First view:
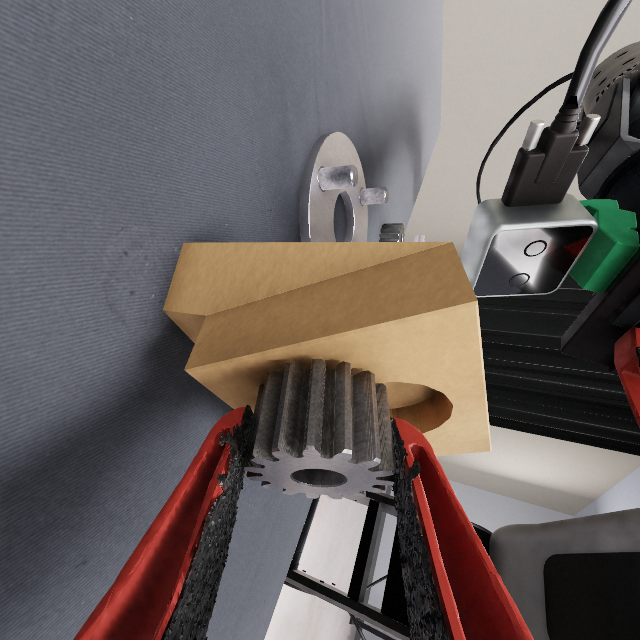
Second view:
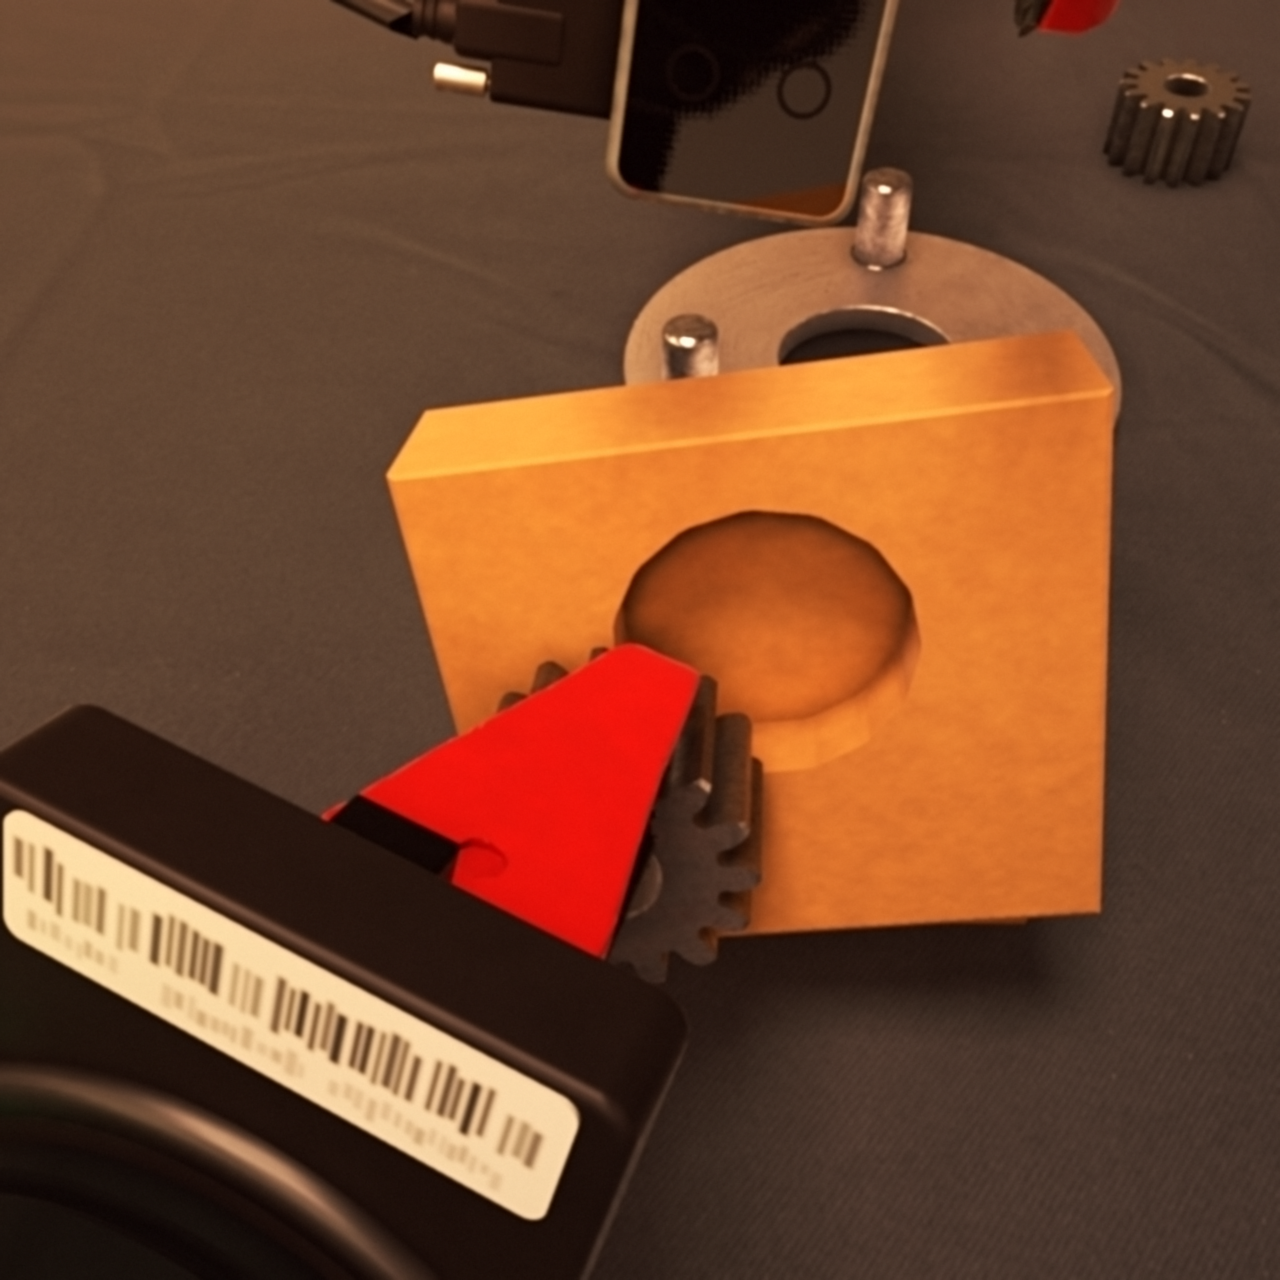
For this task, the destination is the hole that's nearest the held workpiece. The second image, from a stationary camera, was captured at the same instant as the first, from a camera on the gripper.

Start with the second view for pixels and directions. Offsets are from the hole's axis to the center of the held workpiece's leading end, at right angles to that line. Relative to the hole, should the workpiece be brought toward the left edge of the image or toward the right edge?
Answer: It should be brought toward the right edge.

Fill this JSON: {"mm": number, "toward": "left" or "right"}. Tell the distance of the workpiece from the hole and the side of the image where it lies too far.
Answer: {"mm": 19.5, "toward": "left"}

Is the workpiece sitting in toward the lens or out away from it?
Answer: out

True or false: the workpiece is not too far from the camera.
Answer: False

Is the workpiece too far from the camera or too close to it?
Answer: Too far from the camera, by 20.8 mm.
